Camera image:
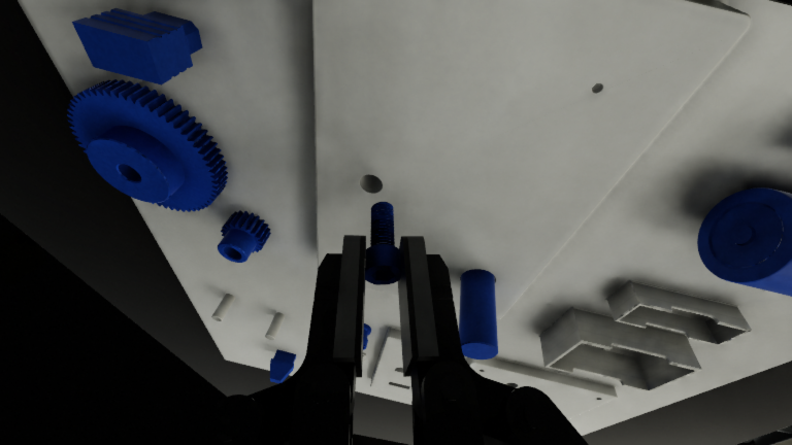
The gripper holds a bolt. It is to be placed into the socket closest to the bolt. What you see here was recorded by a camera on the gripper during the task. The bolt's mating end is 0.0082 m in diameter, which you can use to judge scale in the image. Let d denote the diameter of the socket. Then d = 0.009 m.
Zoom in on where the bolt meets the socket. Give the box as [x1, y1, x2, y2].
[320, 130, 450, 260]
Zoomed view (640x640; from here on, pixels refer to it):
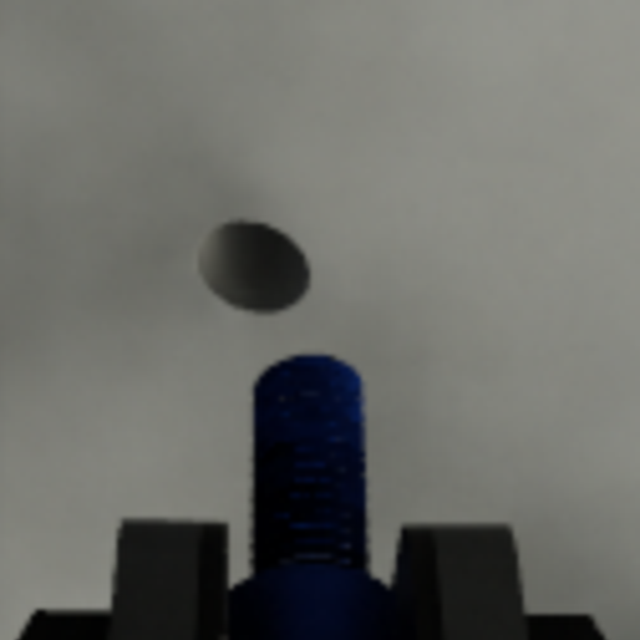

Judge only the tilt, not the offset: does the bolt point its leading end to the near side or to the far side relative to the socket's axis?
Near side

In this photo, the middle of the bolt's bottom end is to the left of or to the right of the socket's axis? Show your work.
Leading end at (308, 388), socket at (252, 268)
Gap along the axis ≈ 11.1 mm
Pushed straight in, it lands at (335, 295)
Its miss has a component of 87.3 px right
Scale that way ≈ 12.56 px/mm
Offset = 87.3 / 12.56 = 7.0 mm
Final answer: Right
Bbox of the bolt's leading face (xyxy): [252, 351, 362, 423]
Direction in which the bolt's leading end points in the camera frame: [-0.04, -0.78, 0.62]
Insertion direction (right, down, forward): [0.17, -0.70, 0.70]
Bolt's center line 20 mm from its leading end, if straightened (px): (248, 588)
